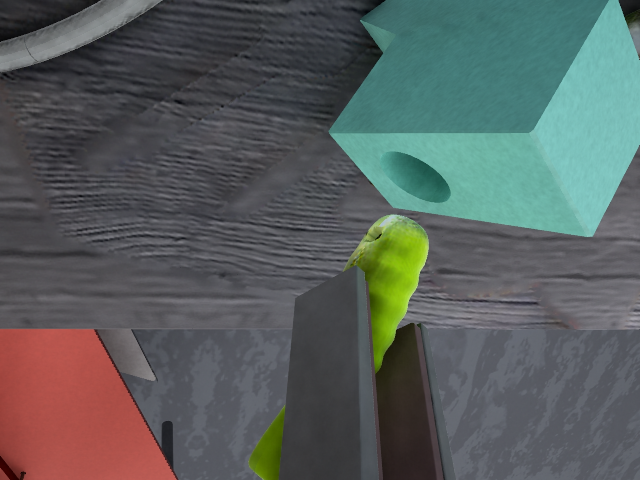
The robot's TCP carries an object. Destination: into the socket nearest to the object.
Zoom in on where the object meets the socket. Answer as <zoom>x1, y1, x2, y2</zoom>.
<zoom>290, 130, 500, 340</zoom>
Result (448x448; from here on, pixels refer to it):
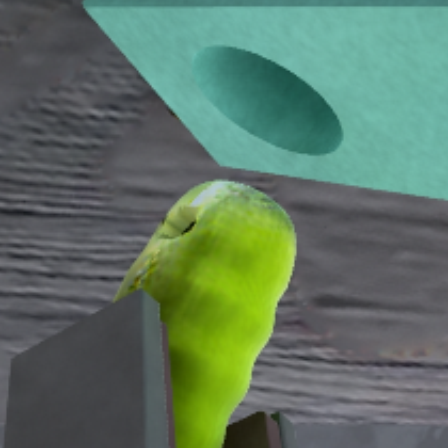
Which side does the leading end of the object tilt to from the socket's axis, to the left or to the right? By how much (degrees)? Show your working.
Leading end at x=251, y=198
20 mm back along its center line: x=186, y=328
If it were straight, that would be at x=174, y=321
The difference has a component of 13.4 px to the right
At about 7.78 px/mm, that's 13.4 / 7.78 = 1.7 mm
Its back end leans asin(1.7 / 20) = 5° that way, so its leading end points to the left
Final answer: Left, 5°
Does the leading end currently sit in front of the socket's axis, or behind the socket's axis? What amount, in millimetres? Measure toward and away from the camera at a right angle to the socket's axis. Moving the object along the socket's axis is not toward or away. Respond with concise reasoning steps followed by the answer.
Leading end at x=251, y=198, socket at x=265, y=102
Gap along the axis ≈ 11.6 mm
Pushed straight in, it lands at x=294, y=130
Its miss has a component of 9.1 px away from the viewer
Scale that way ≈ 3.16 px/mm
Offset = 9.1 / 3.16 = 2.9 mm
Final answer: Behind, 2.9 mm
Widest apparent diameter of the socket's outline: 171 px
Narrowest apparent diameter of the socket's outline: 74 px
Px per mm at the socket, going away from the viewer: 3.2
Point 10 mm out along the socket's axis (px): x=227, y=161
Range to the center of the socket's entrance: 16.0 cm
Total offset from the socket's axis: 6.0 mm
